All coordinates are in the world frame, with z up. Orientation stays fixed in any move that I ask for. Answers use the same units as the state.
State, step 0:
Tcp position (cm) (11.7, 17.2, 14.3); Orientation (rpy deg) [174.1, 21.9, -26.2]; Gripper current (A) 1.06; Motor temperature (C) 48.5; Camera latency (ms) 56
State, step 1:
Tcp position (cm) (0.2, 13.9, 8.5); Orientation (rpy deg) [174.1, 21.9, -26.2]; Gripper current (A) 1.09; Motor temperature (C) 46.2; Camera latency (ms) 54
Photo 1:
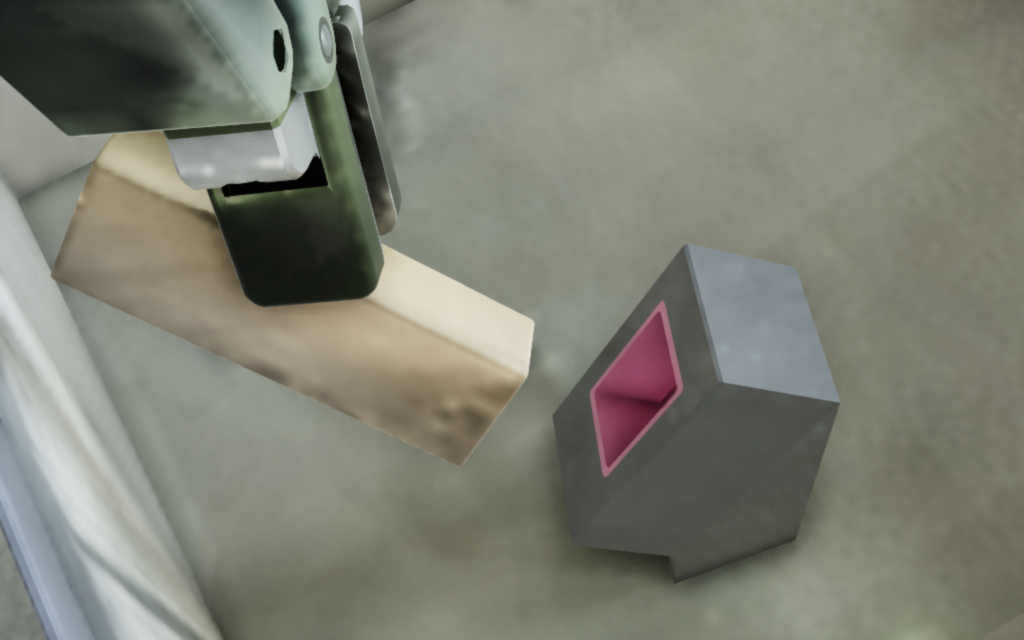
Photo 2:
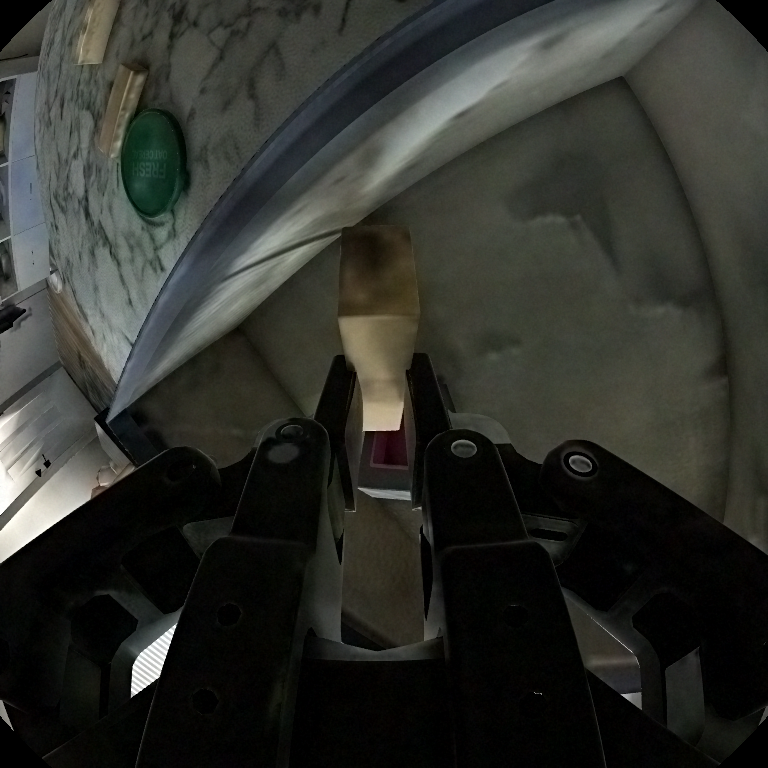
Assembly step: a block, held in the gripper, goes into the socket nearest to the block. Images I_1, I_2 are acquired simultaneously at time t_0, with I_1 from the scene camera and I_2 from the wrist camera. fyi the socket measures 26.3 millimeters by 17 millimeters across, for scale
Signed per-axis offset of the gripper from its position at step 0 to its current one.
(-11.5, -3.3, -5.8)
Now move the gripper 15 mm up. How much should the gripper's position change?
(0.0, 0.0, 1.5)
